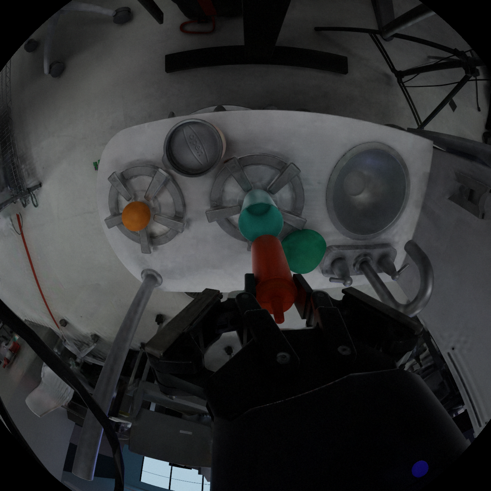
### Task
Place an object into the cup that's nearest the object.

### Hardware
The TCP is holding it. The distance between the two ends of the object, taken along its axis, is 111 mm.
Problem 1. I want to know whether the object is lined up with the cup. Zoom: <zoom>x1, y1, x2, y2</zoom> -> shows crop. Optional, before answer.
<zoom>150, 150, 370, 370</zoom>
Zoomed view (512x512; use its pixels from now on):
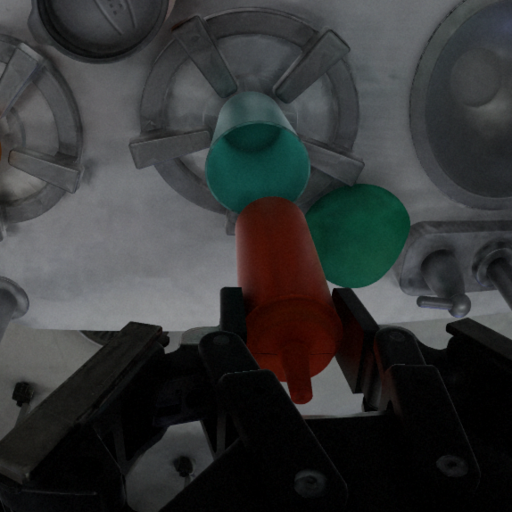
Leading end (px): (270, 229)
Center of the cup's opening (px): (258, 171)
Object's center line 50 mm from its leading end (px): (281, 284)
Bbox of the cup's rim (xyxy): [207, 123, 308, 214]
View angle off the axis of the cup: 26 degrees
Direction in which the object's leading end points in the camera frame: [0.01, -0.42, 0.91]
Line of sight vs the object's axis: 26 degrees
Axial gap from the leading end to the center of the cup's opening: 2.4 mm
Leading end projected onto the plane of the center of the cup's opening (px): (270, 226)
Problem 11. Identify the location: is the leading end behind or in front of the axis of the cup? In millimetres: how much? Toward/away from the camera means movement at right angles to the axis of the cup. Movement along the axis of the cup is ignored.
Behind, 30.4 mm
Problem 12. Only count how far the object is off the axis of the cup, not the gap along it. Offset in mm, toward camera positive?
-30.4 mm
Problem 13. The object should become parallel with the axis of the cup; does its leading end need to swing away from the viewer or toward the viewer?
Toward
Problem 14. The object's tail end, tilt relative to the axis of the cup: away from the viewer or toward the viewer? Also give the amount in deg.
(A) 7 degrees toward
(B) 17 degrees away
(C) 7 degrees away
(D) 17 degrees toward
A
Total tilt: 7 degrees
